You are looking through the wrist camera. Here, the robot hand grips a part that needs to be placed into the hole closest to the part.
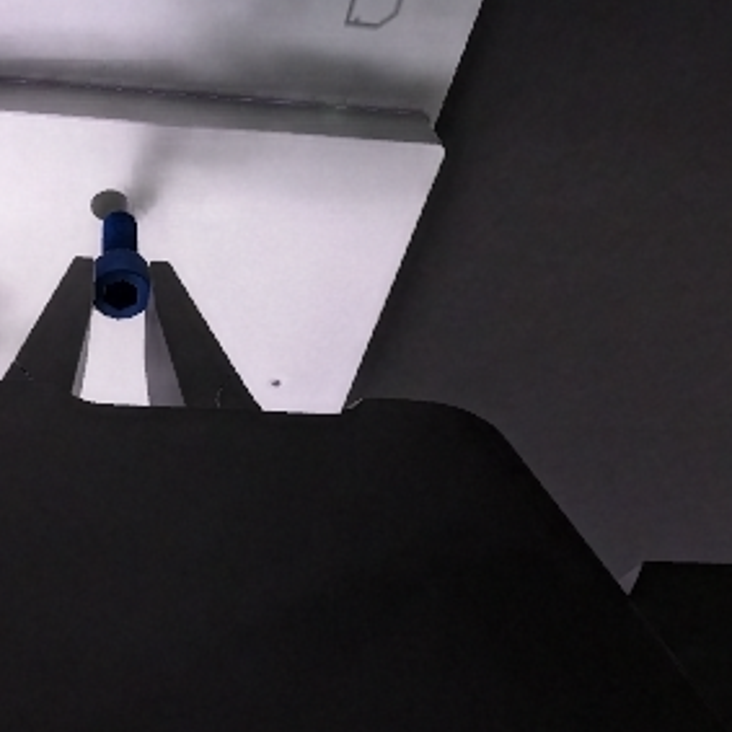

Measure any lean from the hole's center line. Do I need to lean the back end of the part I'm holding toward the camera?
No.
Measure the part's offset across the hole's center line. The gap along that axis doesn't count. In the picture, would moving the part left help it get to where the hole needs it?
Yes
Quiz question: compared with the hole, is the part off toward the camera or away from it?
Away from it
